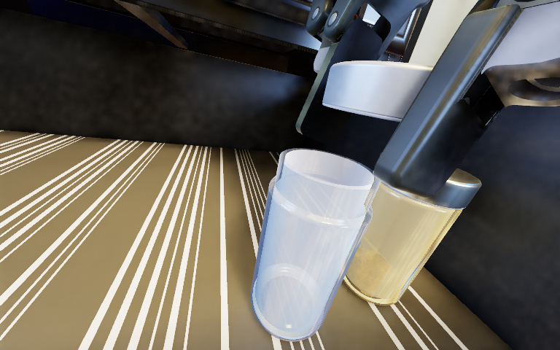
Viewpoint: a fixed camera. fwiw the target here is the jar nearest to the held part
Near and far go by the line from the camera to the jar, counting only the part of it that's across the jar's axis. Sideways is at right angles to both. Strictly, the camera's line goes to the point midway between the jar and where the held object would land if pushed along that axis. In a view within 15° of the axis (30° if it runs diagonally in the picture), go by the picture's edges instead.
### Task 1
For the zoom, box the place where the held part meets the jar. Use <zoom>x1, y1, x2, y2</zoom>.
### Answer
<zoom>210, 0, 520, 310</zoom>
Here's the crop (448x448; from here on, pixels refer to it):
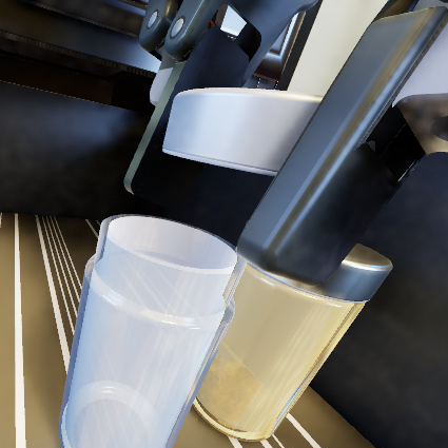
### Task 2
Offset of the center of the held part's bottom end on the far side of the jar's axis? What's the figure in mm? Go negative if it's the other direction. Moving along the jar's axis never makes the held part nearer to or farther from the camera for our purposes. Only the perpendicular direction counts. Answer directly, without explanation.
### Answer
7.2
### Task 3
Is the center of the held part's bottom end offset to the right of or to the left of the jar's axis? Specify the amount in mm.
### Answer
12.7 mm right
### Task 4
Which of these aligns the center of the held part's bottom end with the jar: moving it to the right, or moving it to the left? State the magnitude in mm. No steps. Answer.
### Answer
12.7 mm left
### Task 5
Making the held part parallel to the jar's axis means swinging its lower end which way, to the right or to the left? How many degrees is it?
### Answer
1° left
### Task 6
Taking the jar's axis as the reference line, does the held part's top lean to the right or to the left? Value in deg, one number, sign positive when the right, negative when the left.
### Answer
-1
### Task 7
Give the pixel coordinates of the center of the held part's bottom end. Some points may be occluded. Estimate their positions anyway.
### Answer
(250, 166)
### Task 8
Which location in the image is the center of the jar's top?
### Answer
(160, 273)
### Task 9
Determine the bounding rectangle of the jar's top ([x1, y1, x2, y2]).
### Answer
[89, 243, 235, 320]
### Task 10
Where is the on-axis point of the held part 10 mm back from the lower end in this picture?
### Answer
(266, 122)
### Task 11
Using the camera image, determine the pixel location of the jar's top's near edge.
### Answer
(140, 309)
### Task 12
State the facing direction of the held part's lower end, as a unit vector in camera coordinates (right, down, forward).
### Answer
[-0.15, 0.90, 0.42]
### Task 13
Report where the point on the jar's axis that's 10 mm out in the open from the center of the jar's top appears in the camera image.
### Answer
(169, 242)
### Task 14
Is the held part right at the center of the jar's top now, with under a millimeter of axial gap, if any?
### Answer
no
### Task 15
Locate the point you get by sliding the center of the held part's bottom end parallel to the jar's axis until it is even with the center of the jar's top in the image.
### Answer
(206, 278)
